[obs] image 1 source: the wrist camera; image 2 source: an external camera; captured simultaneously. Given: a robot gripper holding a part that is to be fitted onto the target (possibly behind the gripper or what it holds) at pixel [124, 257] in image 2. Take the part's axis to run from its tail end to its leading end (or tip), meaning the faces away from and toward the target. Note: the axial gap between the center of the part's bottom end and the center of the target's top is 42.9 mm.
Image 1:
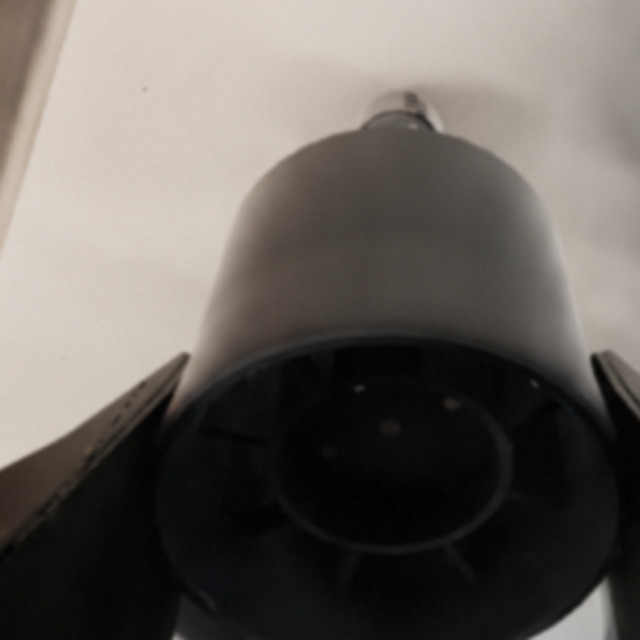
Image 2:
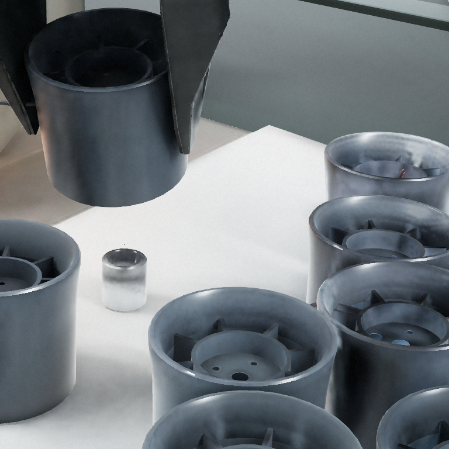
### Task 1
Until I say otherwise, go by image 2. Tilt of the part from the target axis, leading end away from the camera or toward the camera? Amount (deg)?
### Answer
13 degrees away
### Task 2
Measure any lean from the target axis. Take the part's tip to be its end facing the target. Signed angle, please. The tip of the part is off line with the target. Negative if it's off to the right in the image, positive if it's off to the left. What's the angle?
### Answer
-5°
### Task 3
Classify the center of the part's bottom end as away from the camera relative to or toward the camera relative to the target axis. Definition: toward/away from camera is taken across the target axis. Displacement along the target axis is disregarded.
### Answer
toward
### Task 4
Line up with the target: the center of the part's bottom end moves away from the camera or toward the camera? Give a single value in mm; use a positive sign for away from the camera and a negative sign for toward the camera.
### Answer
7.5
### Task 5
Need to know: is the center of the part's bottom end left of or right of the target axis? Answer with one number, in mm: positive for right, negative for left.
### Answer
-2.8
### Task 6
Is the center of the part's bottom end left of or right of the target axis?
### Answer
left
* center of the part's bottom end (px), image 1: [393, 276]
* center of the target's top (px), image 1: [398, 156]
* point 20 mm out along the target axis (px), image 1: [396, 185]
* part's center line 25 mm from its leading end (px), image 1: [391, 382]
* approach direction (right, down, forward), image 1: [-0.01, -0.35, 0.94]
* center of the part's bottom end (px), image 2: [117, 164]
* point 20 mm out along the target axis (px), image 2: [124, 211]
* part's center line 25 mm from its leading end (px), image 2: [112, 107]
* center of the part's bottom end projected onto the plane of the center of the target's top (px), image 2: [117, 266]
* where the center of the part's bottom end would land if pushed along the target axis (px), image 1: [397, 197]
